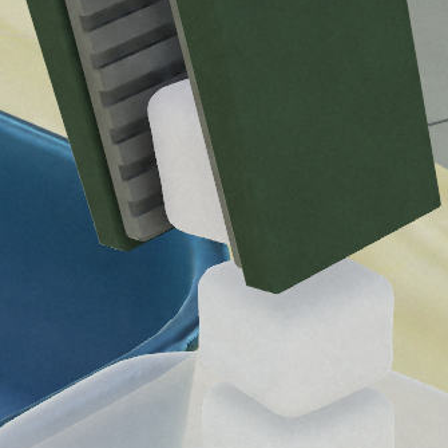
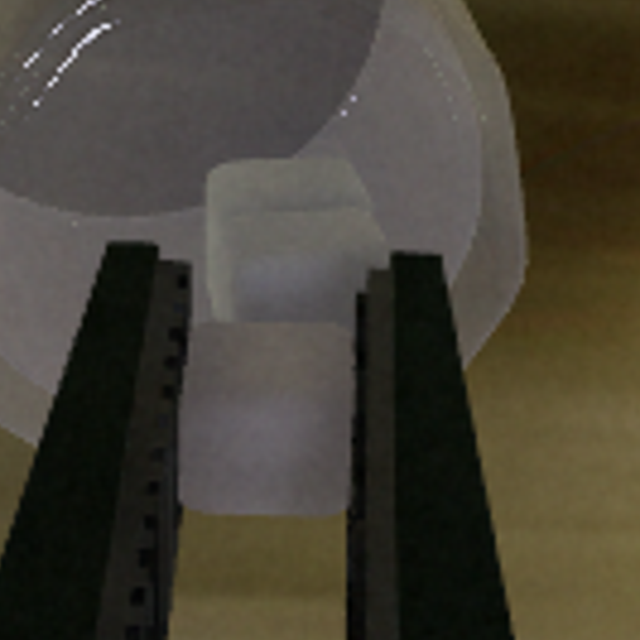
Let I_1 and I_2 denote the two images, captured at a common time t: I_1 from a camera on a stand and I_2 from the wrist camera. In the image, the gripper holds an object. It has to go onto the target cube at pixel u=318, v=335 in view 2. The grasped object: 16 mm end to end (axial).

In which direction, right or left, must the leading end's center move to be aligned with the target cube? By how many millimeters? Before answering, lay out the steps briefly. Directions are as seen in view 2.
Leading end at (271, 370), target cube at (318, 335)
Gap along the axis ≈ 3.4 mm
Pushed straight on, it lands at (265, 354)
Its miss has a component of 56.8 px left
Scale that way ≈ 10.47 px/mm
Offset = 56.8 / 10.47 = 5.4 mm
So: right, 5.4 mm
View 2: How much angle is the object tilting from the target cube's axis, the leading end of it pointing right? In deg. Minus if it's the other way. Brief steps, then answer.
Leading end at (271, 370)
10 mm back along its center line: (267, 427)
If it were straight, that would be at (291, 423)
The difference has a component of 23.9 px left
At about 11.16 px/mm, that's 23.9 / 11.16 = 2.1 mm
Its tail end leans asin(2.1 / 10) = 12° that way, so its leading end points right
So: 12
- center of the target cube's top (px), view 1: (295, 270)
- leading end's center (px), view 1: (252, 228)
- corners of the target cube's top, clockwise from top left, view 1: (195, 265), (304, 225), (397, 275), (286, 319)
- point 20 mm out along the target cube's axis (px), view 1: (297, 95)
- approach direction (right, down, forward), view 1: [0.02, 0.92, 0.39]
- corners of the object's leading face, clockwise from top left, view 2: (189, 310), (356, 316), (351, 429), (187, 423)
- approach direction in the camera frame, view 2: [-0.23, -0.37, 0.90]
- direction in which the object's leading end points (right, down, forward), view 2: [-0.01, -0.41, 0.91]
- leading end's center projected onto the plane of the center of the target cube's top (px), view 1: (252, 257)
